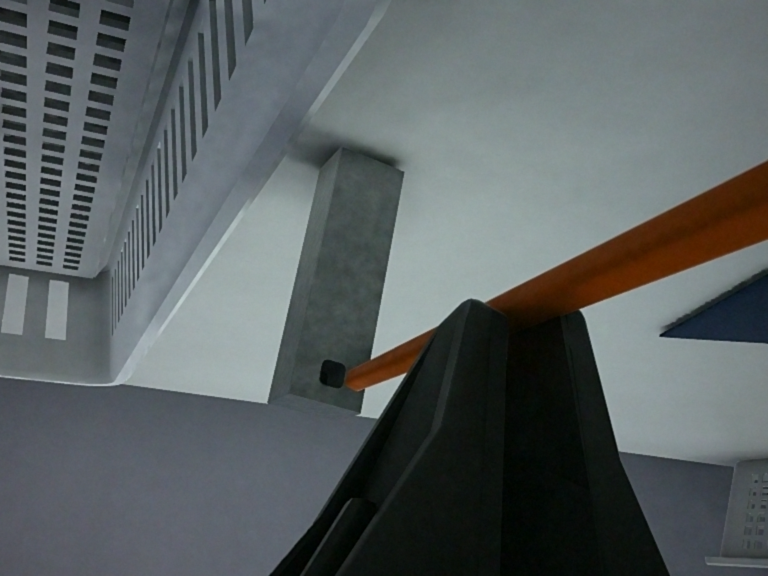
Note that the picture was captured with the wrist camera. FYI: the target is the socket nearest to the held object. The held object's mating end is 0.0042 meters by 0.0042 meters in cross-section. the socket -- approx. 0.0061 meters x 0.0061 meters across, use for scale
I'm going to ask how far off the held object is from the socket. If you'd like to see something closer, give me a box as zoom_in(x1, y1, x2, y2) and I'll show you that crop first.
zoom_in(280, 310, 430, 460)
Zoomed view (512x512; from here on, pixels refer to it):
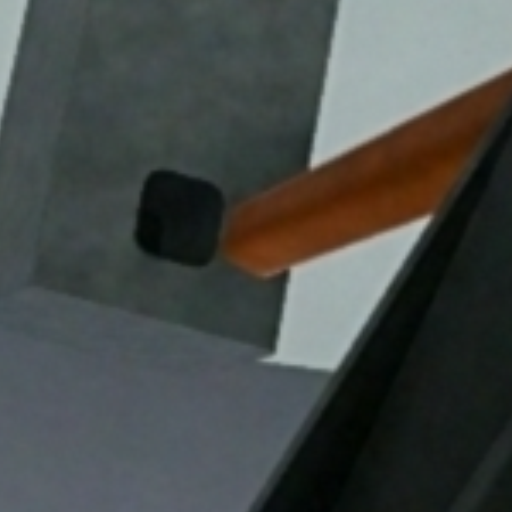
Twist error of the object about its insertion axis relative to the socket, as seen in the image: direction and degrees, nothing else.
clockwise 14.1°
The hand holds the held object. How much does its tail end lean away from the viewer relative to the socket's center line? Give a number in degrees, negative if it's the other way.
1.0
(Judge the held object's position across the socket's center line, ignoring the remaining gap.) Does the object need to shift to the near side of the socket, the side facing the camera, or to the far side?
far
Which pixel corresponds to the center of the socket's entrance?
[179, 218]
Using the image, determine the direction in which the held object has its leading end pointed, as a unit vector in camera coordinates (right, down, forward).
[-0.44, 0.28, 0.85]
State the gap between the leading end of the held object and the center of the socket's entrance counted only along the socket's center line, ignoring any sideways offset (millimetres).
13.3 mm
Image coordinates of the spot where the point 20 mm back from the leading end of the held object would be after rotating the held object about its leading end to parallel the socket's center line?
[393, 185]
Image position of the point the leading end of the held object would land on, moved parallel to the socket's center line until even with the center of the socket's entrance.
[171, 272]
